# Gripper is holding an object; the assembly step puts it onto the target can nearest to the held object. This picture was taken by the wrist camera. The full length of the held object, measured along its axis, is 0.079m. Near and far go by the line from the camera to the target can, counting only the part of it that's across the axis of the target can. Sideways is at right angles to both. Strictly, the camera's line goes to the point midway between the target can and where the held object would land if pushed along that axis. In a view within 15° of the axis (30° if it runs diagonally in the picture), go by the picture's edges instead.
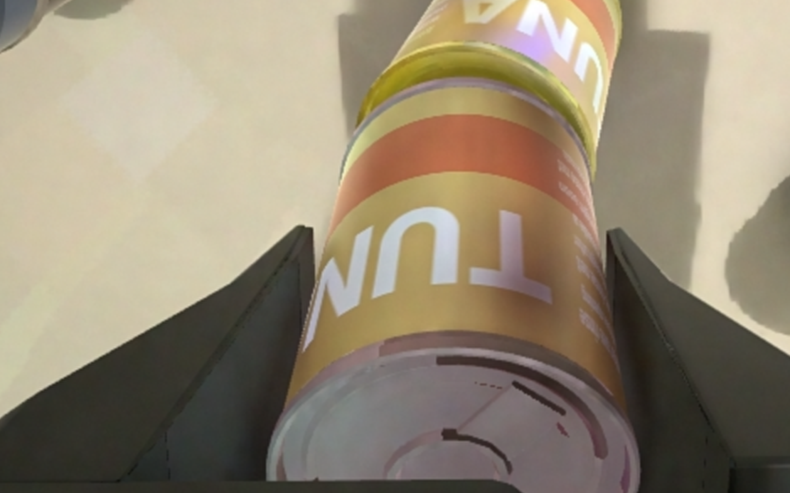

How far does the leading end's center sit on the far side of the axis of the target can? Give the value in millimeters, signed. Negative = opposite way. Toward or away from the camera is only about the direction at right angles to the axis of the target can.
+3.0
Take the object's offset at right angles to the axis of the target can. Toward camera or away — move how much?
3.0 mm toward the camera.
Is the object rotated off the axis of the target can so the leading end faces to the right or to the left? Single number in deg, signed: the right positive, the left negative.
-11
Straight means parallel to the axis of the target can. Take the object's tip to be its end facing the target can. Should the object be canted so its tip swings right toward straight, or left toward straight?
Right
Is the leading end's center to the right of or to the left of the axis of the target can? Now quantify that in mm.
1.2 mm right
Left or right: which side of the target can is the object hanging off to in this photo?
right
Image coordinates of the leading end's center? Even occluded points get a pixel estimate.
(466, 188)
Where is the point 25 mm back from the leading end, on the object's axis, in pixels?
(464, 259)
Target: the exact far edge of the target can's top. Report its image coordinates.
(434, 248)
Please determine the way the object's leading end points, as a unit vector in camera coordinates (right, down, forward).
[-0.03, -0.57, 0.82]
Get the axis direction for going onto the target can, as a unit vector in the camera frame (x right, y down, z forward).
[0.17, -0.54, 0.82]
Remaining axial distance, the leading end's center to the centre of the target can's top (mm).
6.4 mm
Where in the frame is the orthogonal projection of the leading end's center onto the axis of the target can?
(466, 175)
